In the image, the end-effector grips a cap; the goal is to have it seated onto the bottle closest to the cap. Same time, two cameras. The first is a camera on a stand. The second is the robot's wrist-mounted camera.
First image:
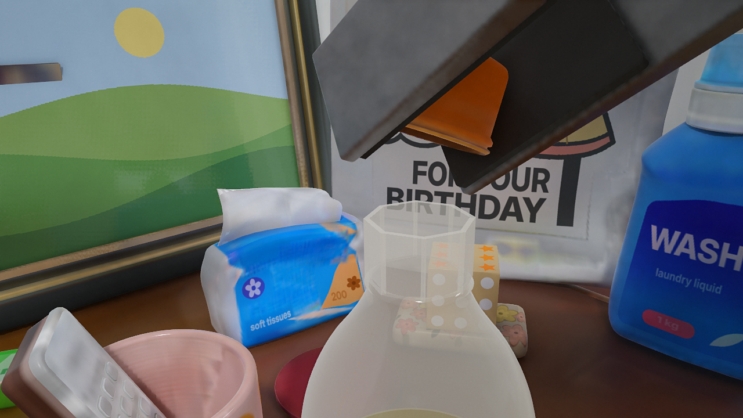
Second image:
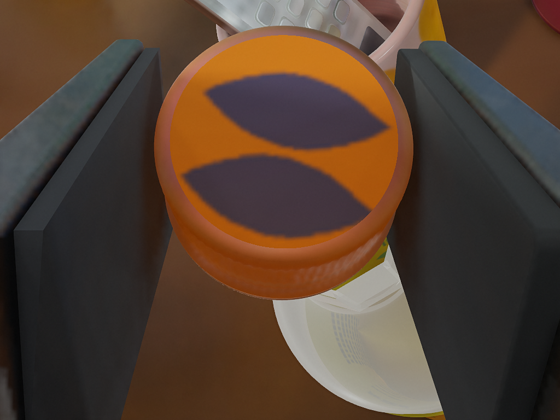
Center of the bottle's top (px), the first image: [419, 217]
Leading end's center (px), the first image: [420, 135]
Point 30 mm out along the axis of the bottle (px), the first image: [422, 98]
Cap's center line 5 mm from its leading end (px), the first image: [426, 115]
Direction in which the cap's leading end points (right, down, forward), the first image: [-0.30, 0.95, 0.11]
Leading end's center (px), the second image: [281, 187]
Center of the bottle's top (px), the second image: [328, 221]
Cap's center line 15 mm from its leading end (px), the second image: [283, 151]
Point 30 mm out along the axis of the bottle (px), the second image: [265, 164]
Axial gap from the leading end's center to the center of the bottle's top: 21 mm
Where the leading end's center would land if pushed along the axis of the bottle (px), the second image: [323, 223]
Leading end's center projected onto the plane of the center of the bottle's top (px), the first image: [418, 218]
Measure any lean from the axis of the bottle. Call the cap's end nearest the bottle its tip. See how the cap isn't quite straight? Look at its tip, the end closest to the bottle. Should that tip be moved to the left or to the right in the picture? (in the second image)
Right
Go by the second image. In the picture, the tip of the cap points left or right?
left
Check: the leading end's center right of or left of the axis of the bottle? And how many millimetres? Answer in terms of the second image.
Left, 1 mm
